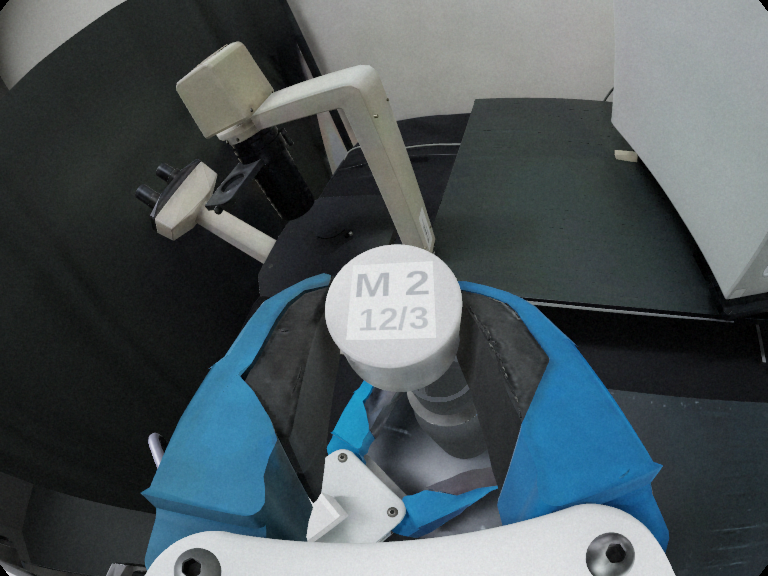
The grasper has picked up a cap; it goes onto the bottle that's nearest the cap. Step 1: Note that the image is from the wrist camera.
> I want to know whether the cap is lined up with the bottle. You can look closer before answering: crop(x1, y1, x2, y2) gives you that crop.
crop(330, 240, 570, 480)
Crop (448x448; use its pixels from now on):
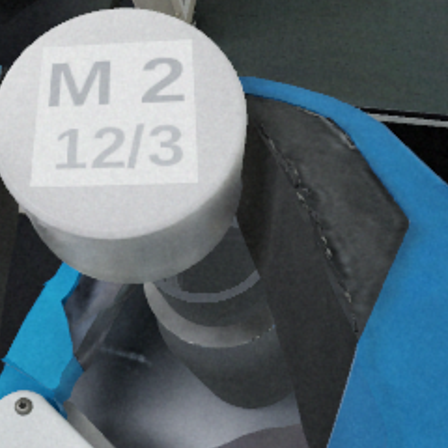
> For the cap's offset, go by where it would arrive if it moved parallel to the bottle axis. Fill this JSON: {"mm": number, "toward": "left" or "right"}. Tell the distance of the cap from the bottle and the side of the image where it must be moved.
{"mm": 9, "toward": "right"}
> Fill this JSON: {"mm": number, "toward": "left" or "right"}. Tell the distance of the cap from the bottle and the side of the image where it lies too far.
{"mm": 9, "toward": "left"}
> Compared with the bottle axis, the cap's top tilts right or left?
Right
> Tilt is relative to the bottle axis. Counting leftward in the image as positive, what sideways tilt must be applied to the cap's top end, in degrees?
6°
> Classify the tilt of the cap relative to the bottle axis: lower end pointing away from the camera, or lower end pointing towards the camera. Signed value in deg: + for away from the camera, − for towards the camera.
+9
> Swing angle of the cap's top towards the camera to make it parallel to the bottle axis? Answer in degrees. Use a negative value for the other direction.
-9
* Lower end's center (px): [132, 176]
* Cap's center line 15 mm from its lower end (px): [123, 143]
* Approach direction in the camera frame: [0.30, 0.58, 0.76]
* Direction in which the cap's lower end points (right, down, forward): [0.15, 0.50, 0.86]
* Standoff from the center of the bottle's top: 37 mm
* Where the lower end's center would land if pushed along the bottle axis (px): [170, 245]
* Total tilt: 11°
